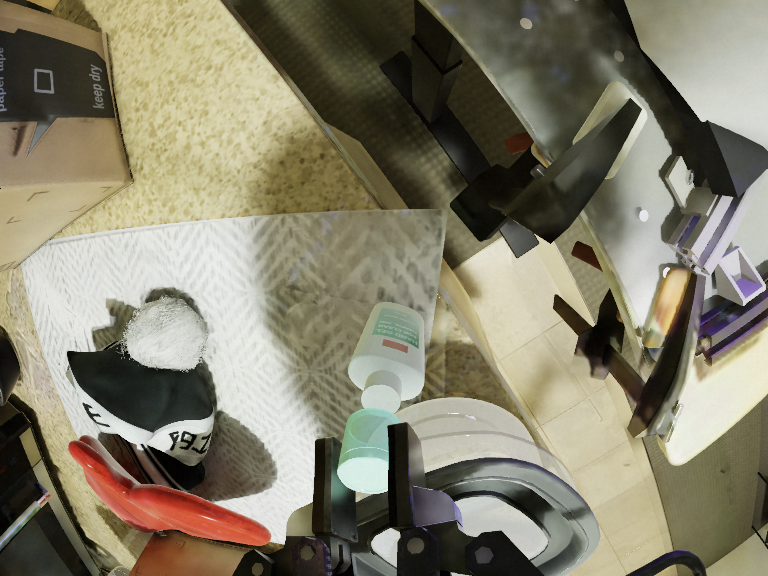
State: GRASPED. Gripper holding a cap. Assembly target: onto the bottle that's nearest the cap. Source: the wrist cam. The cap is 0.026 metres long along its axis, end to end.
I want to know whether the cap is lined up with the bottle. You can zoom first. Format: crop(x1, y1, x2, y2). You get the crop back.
crop(290, 340, 450, 500)
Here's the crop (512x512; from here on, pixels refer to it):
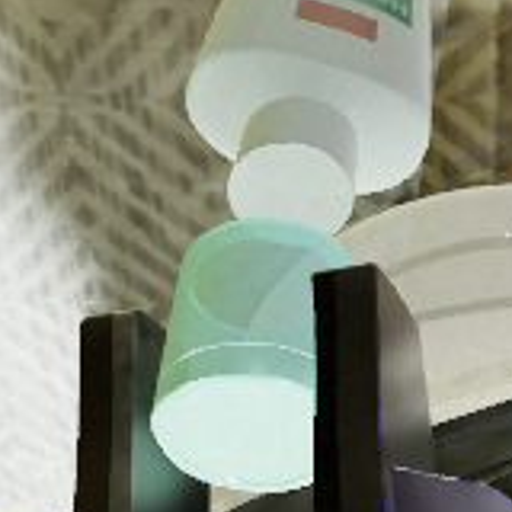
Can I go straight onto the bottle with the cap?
Not yet. Swing the cap's tail end 3.8° to the left and 6.6° nearer to the camera, pivoting on its leading end. Then guide it straight on.
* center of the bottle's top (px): (290, 195)
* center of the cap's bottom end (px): (269, 279)
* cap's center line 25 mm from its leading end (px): (252, 435)
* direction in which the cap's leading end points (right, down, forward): [0.05, -0.40, 0.91]
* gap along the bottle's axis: 19.4 mm
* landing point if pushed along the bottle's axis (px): (286, 194)
